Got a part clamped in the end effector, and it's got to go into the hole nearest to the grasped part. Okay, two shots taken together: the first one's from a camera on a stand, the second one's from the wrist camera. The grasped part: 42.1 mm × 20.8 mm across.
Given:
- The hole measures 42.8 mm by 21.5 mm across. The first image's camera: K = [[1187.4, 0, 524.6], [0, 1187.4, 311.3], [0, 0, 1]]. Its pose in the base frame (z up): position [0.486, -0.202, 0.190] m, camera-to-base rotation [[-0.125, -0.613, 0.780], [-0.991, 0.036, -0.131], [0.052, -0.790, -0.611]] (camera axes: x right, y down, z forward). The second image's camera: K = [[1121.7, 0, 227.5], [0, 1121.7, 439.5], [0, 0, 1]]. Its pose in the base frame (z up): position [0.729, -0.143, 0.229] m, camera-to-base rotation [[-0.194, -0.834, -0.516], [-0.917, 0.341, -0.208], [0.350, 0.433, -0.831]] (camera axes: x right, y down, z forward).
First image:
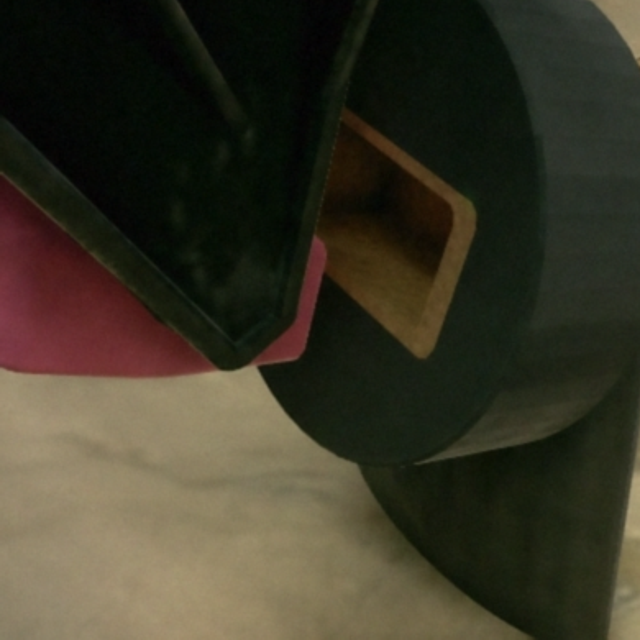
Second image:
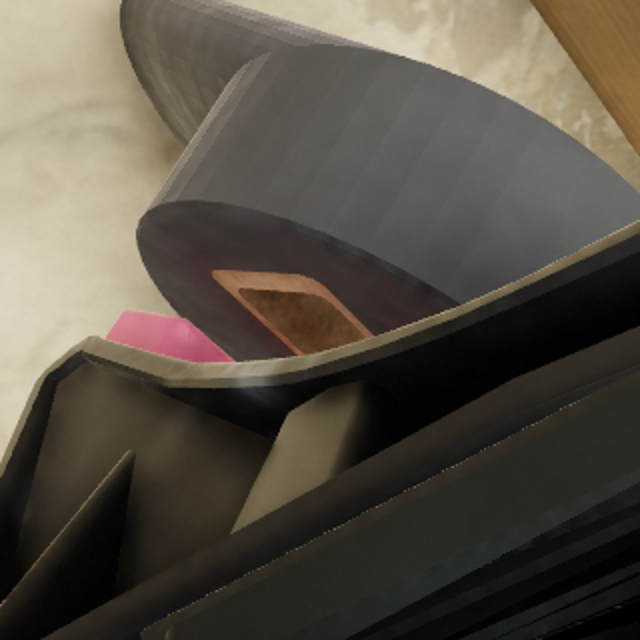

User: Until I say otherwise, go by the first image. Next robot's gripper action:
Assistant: Shift the part 5.2 mm toward the top of the picture and 13.5 mm to the near side. Then slide it straight in.
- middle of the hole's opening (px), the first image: (355, 208)
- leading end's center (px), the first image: (250, 242)
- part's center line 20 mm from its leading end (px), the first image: (130, 249)
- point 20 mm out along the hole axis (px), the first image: (244, 208)
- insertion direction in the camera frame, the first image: [0.70, -0.06, 0.71]
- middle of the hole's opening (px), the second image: (361, 373)
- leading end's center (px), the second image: (245, 388)
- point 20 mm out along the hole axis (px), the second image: (297, 482)
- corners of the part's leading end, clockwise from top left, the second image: (121, 303), (187, 314), (365, 471), (291, 448)
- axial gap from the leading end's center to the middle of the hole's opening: 10.7 mm
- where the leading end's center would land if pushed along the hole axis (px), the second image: (279, 332)
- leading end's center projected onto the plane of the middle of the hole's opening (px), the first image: (306, 241)
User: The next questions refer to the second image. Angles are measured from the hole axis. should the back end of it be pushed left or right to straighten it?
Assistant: right
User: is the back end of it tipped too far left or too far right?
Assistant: left
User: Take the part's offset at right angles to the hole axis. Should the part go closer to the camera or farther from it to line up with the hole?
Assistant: Closer
